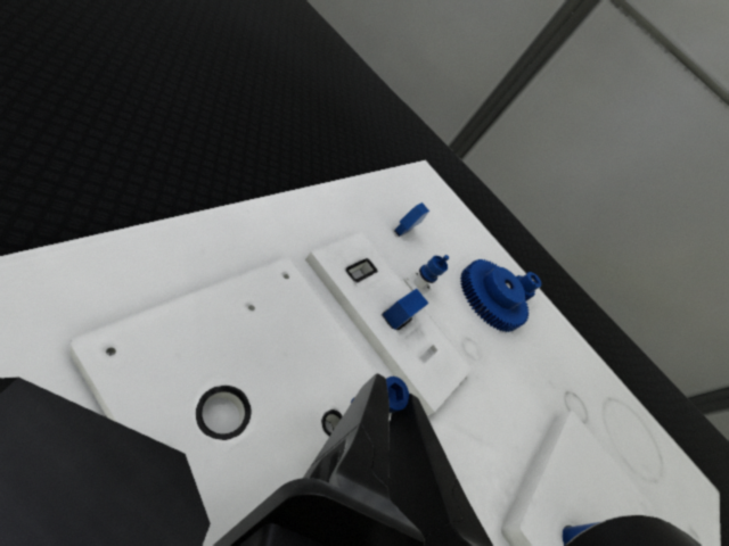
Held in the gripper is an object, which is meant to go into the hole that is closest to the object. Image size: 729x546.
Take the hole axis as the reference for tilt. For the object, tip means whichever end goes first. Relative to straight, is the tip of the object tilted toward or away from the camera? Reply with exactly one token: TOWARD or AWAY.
AWAY

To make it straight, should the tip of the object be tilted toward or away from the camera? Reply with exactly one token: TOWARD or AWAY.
TOWARD

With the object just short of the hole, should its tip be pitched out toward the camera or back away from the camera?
Out toward the camera

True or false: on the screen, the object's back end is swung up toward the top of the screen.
False
